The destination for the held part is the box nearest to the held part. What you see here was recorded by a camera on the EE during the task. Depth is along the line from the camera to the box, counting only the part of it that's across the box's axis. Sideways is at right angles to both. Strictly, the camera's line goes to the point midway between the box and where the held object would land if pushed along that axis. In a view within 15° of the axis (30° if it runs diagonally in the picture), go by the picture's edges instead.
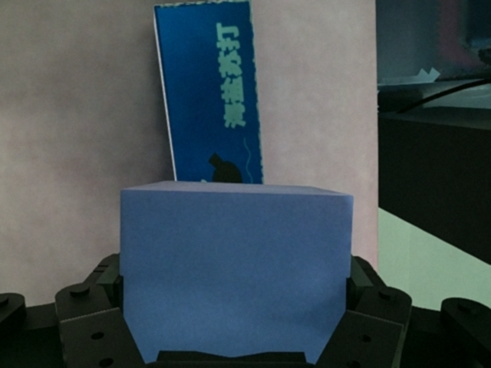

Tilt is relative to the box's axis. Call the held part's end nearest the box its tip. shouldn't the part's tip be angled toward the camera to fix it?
yes

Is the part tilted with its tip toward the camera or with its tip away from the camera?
It's tilted 15° with its tip away from the camera.

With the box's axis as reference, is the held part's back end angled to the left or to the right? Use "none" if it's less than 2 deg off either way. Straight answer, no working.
left

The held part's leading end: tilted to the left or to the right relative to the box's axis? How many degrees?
right, 6 deg

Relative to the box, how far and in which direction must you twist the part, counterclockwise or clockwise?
Twist it 8° counterclockwise.

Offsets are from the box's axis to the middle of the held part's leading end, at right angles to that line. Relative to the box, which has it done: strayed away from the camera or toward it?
away

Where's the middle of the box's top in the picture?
[225, 219]

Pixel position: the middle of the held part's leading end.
[236, 257]

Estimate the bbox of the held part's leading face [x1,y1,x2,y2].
[161, 180, 312, 332]

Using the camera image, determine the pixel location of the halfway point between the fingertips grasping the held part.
[236, 266]

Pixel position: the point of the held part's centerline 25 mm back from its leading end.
[235, 270]

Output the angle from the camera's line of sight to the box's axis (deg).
21 deg

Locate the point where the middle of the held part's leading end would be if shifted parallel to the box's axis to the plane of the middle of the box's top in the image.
[228, 242]

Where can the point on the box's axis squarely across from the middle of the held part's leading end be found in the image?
[233, 232]
